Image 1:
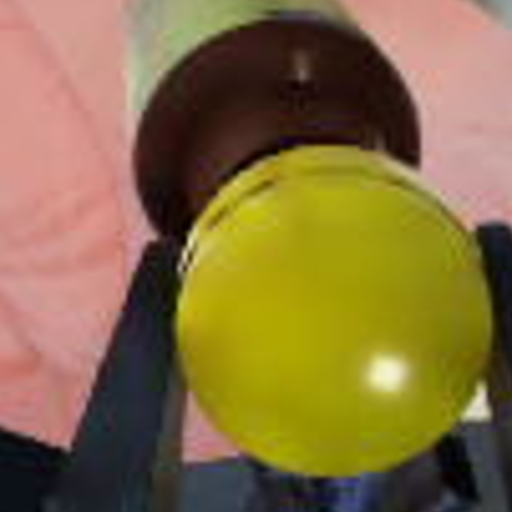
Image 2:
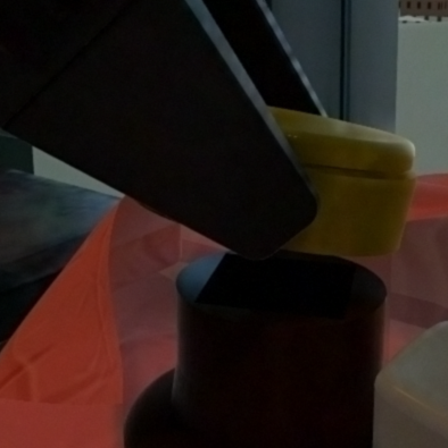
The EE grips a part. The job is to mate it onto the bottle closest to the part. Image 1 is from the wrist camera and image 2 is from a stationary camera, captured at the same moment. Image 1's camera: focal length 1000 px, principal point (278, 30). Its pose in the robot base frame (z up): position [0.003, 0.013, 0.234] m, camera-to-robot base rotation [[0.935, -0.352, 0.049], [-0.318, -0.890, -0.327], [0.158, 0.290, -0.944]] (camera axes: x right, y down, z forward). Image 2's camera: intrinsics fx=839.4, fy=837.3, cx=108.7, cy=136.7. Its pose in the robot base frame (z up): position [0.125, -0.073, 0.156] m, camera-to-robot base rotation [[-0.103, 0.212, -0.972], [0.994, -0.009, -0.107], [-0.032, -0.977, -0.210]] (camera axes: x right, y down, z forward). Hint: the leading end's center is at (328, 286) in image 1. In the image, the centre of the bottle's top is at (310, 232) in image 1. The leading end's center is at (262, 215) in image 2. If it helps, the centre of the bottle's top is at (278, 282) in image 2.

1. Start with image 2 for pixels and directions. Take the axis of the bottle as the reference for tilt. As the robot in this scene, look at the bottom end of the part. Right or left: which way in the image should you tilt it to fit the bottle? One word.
right
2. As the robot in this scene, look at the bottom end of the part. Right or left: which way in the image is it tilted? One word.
left
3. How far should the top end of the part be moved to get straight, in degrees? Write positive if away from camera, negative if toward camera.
-7°
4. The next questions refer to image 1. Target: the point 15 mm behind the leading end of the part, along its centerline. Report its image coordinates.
(335, 337)
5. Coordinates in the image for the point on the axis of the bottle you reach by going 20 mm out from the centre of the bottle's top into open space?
(340, 309)
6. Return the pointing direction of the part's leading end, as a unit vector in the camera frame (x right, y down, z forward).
[-0.01, -0.16, 0.99]
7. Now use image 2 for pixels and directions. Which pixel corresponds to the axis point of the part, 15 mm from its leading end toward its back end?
(280, 117)
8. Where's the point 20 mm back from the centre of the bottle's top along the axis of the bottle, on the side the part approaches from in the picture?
(280, 154)
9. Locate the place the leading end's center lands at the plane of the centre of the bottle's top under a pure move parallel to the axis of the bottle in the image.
(261, 281)
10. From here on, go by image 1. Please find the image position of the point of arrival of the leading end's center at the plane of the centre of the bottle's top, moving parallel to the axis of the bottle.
(313, 247)
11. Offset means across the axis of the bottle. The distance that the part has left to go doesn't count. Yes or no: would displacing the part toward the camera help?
Yes
